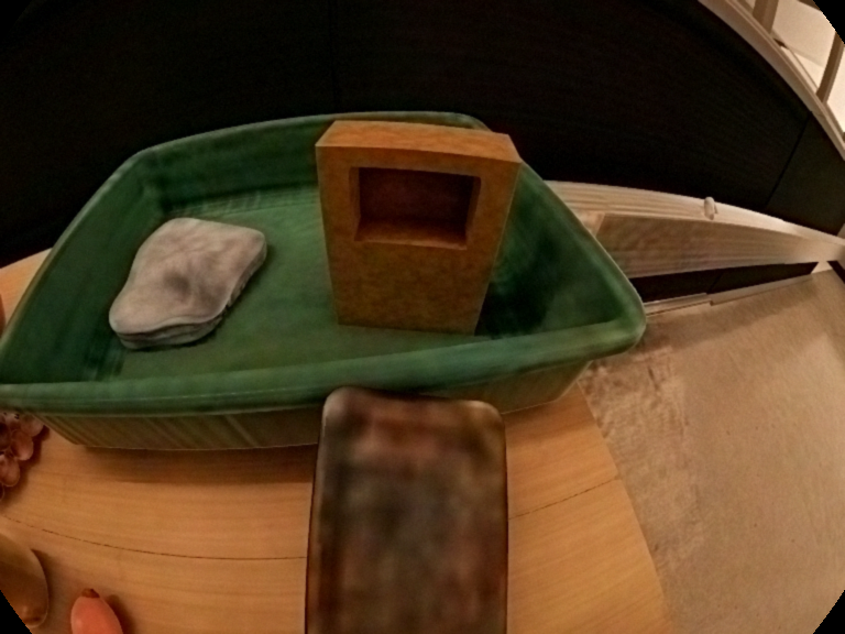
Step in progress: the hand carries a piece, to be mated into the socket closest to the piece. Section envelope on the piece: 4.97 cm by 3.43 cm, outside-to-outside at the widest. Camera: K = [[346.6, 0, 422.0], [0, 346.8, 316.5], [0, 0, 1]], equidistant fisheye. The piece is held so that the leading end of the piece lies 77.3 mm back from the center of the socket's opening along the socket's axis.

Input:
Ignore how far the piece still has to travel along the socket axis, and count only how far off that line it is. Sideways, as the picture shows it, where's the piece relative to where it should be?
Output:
Too far right
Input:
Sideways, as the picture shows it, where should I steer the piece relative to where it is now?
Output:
Further left
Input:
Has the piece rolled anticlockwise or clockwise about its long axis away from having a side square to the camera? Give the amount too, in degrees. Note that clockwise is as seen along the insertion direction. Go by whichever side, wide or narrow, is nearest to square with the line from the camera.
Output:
clockwise, 13 deg
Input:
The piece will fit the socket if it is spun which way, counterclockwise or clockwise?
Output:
counterclockwise
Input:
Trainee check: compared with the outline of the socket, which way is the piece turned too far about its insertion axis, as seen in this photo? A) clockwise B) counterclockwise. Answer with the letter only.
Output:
A
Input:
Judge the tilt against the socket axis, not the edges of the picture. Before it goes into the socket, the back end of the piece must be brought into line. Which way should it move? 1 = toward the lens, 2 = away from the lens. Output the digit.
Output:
1
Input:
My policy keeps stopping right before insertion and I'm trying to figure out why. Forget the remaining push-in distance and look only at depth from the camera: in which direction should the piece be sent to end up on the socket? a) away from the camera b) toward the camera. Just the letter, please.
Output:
b
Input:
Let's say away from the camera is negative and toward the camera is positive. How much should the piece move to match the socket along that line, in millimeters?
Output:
+21 mm
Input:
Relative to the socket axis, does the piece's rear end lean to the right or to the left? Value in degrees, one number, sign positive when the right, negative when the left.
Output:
+2
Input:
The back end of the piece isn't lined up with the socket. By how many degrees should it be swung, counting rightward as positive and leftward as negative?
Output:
-2°
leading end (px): (405, 410)
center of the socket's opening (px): (412, 209)
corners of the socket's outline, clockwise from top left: (348, 166), (482, 177), (467, 250), (352, 240)
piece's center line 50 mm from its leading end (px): (400, 575)
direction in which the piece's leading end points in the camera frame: [0.02, -0.83, 0.56]
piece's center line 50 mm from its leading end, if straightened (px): (393, 577)
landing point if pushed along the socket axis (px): (418, 250)
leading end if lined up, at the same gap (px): (393, 373)
